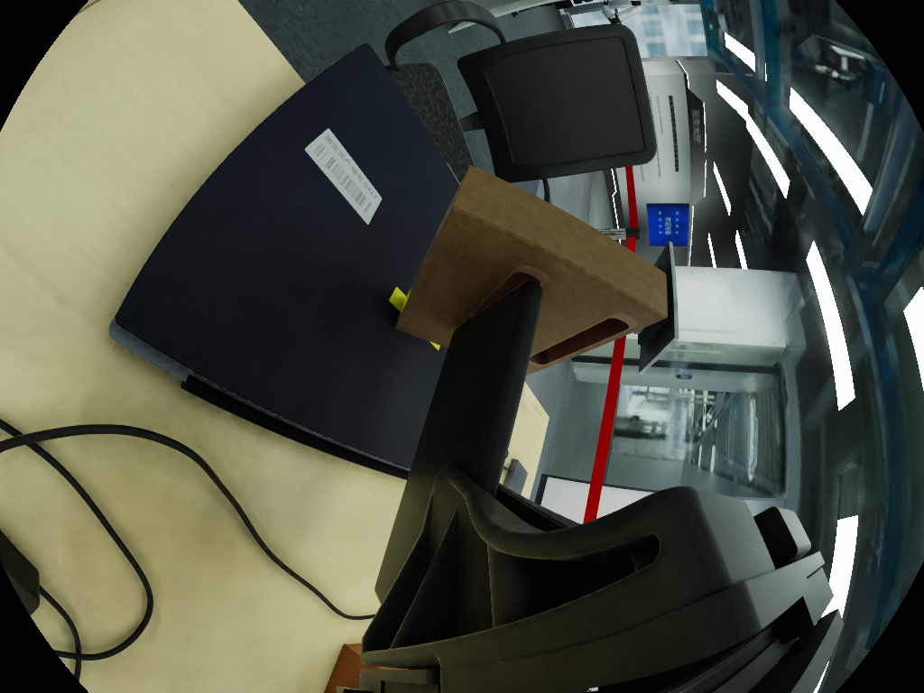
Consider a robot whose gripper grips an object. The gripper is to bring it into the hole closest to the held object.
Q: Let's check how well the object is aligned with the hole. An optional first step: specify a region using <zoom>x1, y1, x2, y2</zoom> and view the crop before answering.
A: <zoom>370, 250, 650, 530</zoom>
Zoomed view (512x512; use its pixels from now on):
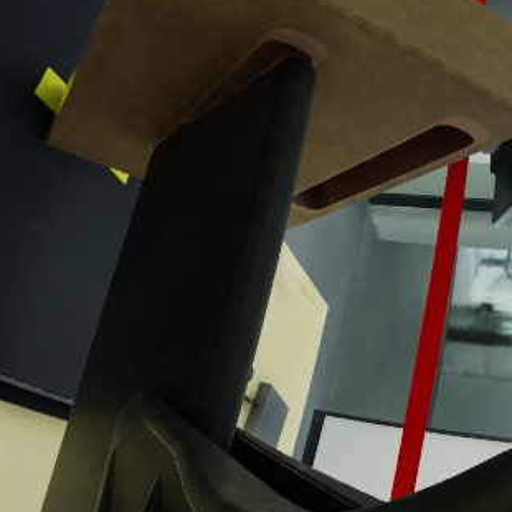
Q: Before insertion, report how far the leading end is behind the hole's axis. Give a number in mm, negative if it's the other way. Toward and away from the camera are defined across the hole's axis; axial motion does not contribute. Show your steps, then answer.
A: Leading end at [223, 110], hole at [221, 112]
Gap along the axis ≈ 0.6 mm
Pushed straight in, it lands at [223, 108]
Its miss has a component of 4.8 px toward the viewer
Scale that way ≈ 1.63 px/mm
Offset = 4.8 / 1.63 = 2.9 mm
Final answer: -2.9
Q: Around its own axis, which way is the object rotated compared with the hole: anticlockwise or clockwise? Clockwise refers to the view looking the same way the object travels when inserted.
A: clockwise
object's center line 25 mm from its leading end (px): [200, 192]
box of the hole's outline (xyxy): [157, 44, 312, 159]
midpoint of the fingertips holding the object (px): [158, 409]
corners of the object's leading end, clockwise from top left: [155, 143], [292, 47], [320, 64], [176, 152]
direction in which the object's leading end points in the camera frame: [0.27, -0.90, 0.35]
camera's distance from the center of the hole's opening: 18.1 cm
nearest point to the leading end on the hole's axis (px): [221, 114]
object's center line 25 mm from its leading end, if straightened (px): [202, 192]
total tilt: 1 deg
